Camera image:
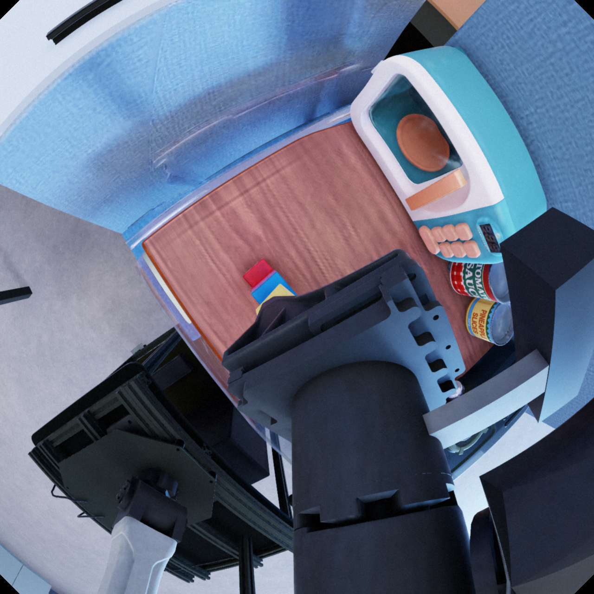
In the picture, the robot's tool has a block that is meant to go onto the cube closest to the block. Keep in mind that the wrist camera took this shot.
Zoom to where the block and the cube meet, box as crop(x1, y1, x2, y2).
crop(230, 250, 340, 360)
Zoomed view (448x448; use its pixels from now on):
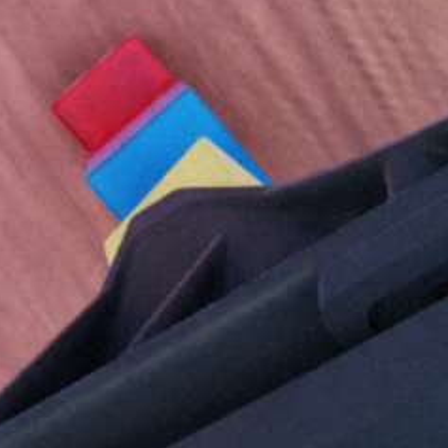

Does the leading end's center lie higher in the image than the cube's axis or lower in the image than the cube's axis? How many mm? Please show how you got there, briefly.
Leading end at [208, 233], cube at [183, 186]
Gap along the axis ≈ 10.7 mm
Pushed straight on, it lands at [203, 224]
Its miss has a component of 38.2 px down in the image
Scale that way ≈ 4.86 px/mm
Offset = 38.2 / 4.86 = 7.9 mm
Answer: lower, 7.9 mm

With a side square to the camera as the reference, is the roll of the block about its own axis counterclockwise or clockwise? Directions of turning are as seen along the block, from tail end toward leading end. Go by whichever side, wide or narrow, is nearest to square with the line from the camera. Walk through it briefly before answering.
Across its leading end, its midline runs from [159, 286] to [257, 179]
Square to the camera, that would run from [143, 267] to [273, 199]
So it's rolled about 22° counterclockwise
Answer: counterclockwise

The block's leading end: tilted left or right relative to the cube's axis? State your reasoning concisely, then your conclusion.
Leading end at [208, 233]
10 mm back along its center line: [219, 255]
If it were straight, that would be at [213, 242]
The difference has a component of 6.5 px right
At about 5.33 px/mm, that's 6.5 / 5.33 = 1.2 mm
Its tail end leans asin(1.2 / 10) = 7° that way, so its leading end points left
Answer: left

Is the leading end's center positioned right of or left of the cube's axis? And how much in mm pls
right, 4.0 mm

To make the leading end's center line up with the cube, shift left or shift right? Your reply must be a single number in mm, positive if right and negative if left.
-4.0

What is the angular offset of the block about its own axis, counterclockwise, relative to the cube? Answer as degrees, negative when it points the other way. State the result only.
9

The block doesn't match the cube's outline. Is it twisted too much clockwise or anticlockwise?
anticlockwise

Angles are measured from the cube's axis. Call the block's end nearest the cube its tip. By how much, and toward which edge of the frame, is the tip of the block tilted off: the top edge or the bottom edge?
14° toward the top edge
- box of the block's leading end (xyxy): [101, 132, 311, 326]
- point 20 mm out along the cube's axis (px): [191, 201]
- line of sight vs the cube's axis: 9°
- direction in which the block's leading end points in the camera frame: [-0.27, -0.38, 0.89]
